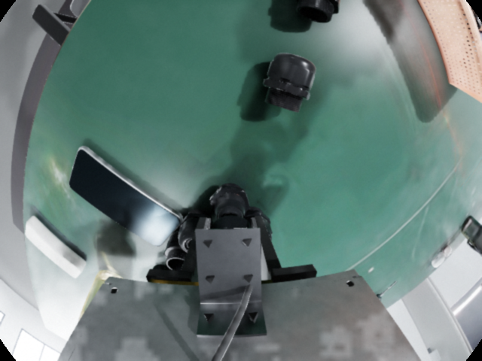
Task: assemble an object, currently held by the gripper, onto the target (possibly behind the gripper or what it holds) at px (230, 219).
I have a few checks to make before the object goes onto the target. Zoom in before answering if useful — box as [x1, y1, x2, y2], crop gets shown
[170, 190, 270, 290]
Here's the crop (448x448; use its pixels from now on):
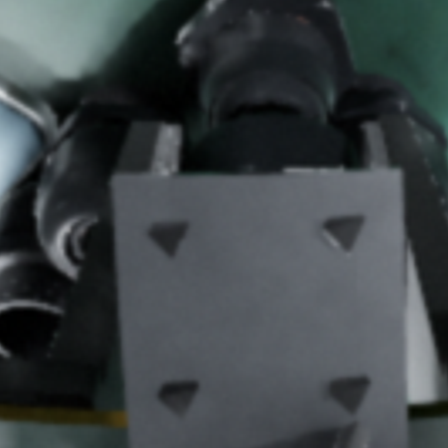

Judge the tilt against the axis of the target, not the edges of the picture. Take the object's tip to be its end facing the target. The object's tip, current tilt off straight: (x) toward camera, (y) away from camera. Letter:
x

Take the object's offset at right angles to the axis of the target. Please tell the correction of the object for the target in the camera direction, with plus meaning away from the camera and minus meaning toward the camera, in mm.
-5.4 mm

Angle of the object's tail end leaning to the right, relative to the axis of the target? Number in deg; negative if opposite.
0
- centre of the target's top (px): [269, 132]
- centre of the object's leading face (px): [271, 173]
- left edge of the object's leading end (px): [182, 175]
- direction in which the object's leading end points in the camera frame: [-0.07, -0.57, 0.82]
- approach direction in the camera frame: [-0.06, -0.48, 0.88]
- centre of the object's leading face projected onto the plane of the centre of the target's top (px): [270, 151]
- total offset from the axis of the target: 5.4 mm
